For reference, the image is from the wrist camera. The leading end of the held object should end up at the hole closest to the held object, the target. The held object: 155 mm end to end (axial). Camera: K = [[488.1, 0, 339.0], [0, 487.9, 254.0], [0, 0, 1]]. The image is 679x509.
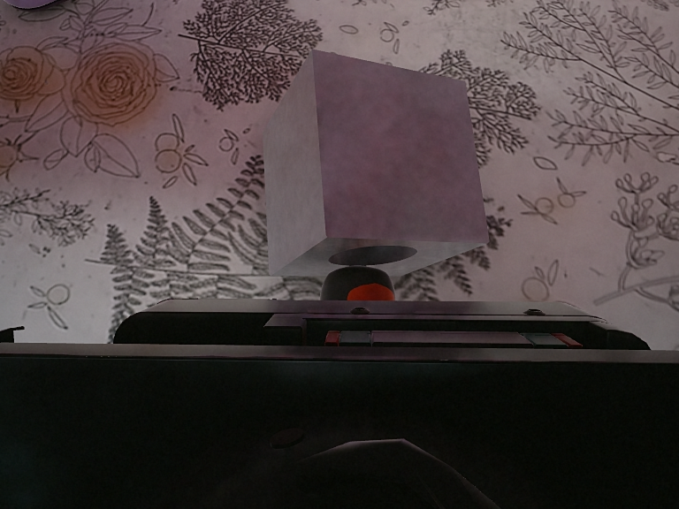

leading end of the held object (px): [357, 267]
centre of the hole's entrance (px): [372, 256]
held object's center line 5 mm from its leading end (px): [357, 283]
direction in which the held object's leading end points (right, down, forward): [0.00, -0.97, 0.25]
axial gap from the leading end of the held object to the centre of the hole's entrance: 2.5 mm
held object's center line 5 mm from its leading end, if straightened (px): [358, 283]
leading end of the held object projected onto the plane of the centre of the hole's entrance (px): [356, 259]
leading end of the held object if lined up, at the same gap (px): [373, 264]
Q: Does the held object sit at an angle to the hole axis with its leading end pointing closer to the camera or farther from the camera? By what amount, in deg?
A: farther, 2°
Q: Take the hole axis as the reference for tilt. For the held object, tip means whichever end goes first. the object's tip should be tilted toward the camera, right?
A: yes
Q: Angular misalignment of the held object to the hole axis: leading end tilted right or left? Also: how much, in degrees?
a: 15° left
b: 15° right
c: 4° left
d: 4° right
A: d
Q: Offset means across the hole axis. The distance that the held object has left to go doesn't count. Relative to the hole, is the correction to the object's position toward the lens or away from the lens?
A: Toward the lens
